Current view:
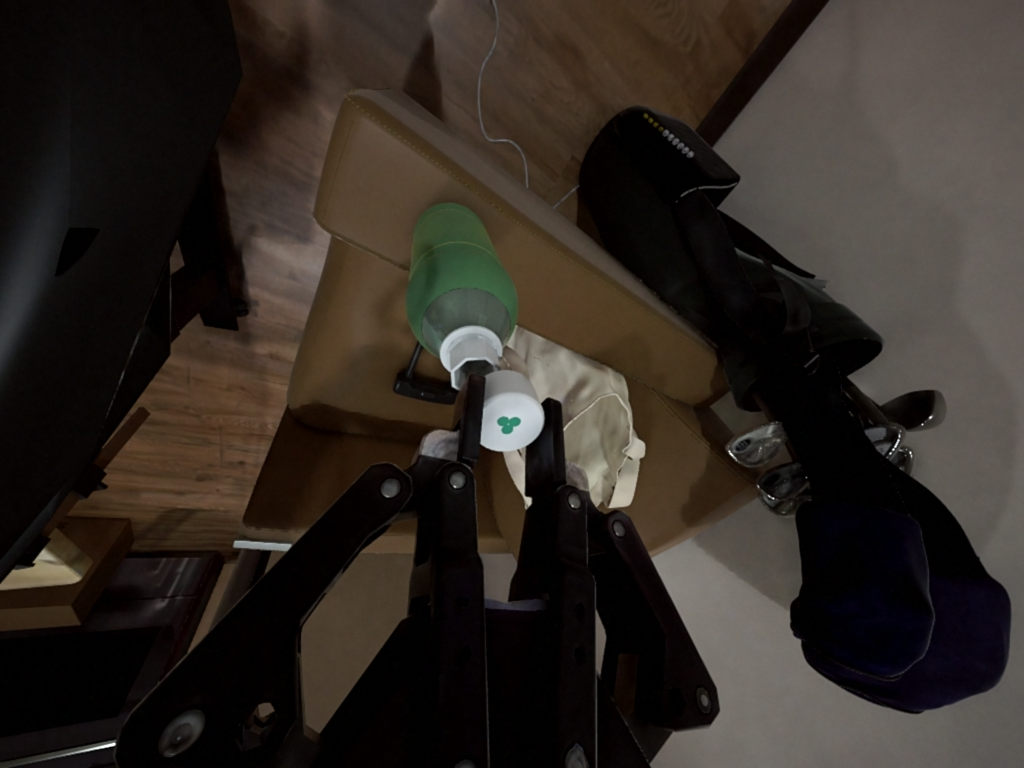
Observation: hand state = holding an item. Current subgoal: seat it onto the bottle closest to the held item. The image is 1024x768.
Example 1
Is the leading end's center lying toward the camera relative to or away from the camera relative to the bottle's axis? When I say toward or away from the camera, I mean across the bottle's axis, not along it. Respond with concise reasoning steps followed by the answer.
Leading end at [502, 399], bottle at [476, 377]
Gap along the axis ≈ 14.0 mm
Pushed straight on, it lands at [497, 378]
Its miss has a component of 6.5 px away from the camera
Scale that way ≈ 1.55 px/mm
Offset = 6.5 / 1.55 = 4.2 mm
=> Away
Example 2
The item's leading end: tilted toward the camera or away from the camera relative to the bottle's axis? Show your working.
Leading end at [502, 399]
10 mm back along its center line: [506, 412]
If it were straight, that would be at [507, 415]
The difference has a component of 2.9 px toward the camera
At about 1.54 px/mm, that's 2.9 / 1.54 = 1.9 mm
Its back end leans asin(1.9 / 10) = 11° that way, so its leading end points away from the camera
=> Away
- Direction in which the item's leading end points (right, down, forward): [-0.16, -0.52, 0.84]
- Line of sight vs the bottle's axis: 41°
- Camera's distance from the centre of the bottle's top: 14.7 cm
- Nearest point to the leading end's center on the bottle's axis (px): [480, 397]
